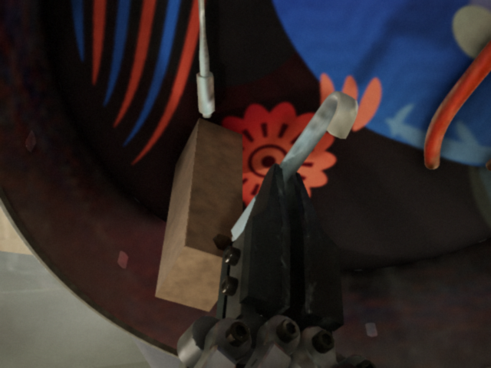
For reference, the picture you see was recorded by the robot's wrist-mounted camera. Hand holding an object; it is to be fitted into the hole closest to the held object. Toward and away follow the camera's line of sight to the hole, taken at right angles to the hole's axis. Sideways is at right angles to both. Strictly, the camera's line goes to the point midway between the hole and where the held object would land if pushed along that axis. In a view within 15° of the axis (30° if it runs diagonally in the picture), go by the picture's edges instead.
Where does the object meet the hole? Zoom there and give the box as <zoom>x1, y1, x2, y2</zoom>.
<zoom>180, 210, 280, 310</zoom>
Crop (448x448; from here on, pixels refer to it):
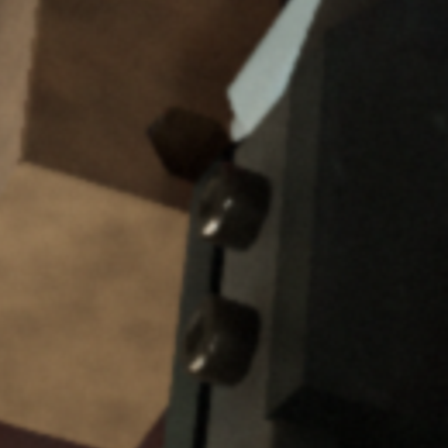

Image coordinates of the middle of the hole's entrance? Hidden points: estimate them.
(194, 147)

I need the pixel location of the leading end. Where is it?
(250, 139)

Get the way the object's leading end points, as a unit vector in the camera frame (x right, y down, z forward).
[-0.46, 0.68, 0.57]

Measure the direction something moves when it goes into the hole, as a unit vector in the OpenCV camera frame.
[-0.43, 0.69, 0.58]

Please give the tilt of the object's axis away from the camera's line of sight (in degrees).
49.8

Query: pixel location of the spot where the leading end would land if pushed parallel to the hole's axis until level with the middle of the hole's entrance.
(208, 202)

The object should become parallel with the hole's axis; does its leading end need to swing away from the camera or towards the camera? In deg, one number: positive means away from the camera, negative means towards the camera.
1.0

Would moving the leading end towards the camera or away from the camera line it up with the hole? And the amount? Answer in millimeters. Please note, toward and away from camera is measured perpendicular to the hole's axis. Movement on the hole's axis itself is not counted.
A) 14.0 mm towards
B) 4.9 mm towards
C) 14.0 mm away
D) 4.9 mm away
D
